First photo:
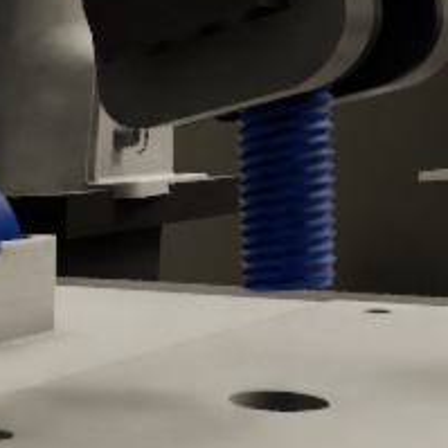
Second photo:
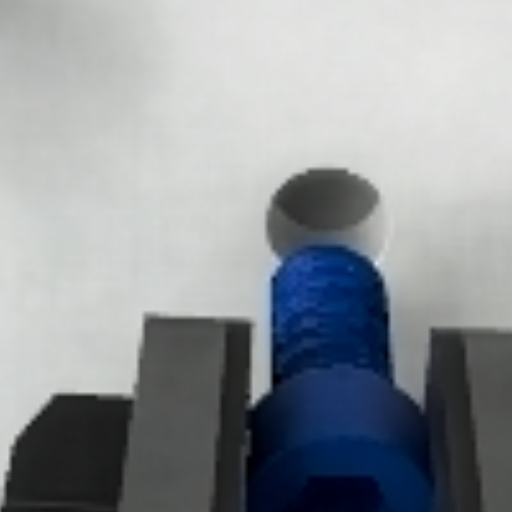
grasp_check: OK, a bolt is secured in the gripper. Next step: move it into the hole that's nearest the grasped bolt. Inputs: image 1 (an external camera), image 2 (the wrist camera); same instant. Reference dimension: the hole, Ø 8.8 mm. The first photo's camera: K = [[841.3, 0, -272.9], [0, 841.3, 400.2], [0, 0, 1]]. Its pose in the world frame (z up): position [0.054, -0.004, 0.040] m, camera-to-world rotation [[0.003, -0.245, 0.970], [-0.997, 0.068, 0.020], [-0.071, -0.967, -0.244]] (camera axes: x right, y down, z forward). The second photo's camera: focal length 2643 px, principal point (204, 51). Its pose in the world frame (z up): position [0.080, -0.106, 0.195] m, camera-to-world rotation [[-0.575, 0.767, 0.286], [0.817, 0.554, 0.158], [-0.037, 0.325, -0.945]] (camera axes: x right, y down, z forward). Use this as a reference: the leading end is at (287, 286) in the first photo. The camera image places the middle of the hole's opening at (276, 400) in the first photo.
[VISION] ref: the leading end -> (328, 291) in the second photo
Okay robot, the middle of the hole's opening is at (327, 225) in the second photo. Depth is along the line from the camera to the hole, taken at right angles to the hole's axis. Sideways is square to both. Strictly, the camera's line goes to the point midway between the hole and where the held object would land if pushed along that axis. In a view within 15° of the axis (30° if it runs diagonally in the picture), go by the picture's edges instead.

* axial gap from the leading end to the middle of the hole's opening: 12.0 mm
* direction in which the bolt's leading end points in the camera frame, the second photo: [0.02, -0.41, 0.91]
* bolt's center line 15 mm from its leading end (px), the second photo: (333, 406)
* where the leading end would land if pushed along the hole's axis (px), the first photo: (277, 400)
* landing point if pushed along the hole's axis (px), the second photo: (327, 225)
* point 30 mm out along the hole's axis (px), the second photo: (331, 408)
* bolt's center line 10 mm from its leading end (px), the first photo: (285, 187)
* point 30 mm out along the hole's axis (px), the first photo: (304, 100)
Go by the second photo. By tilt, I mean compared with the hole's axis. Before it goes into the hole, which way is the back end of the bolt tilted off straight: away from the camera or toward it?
The back end is tilted 5° away from the camera.
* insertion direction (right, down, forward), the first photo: [0.07, 0.97, 0.24]
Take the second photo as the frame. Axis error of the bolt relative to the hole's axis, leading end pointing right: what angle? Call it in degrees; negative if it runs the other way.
-1
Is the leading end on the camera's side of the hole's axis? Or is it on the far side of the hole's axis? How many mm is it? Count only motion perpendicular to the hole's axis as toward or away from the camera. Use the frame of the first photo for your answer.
0.1 mm to the far side
